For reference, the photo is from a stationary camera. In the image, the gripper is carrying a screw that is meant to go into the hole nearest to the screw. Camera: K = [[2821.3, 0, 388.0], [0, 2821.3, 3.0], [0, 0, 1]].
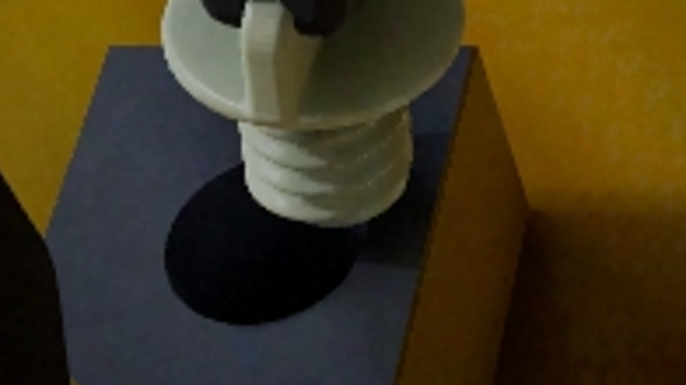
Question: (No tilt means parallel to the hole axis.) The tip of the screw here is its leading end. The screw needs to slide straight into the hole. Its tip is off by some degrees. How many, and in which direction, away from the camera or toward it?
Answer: 2 degrees, toward the camera.
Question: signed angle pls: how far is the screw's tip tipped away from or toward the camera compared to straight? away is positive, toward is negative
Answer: -2°
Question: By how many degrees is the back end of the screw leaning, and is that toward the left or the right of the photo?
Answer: 11°, toward the right.
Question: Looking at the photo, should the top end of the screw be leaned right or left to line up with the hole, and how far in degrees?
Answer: Left, 11°
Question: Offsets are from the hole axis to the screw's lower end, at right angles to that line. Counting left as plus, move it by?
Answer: 6 mm
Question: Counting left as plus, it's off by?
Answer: -6 mm
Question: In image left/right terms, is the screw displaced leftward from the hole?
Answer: No
